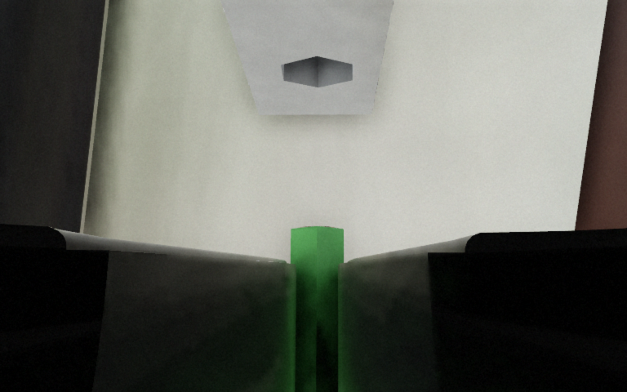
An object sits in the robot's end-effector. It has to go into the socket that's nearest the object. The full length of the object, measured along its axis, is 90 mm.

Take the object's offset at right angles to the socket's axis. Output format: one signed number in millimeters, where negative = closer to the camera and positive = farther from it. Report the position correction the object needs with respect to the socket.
1.7
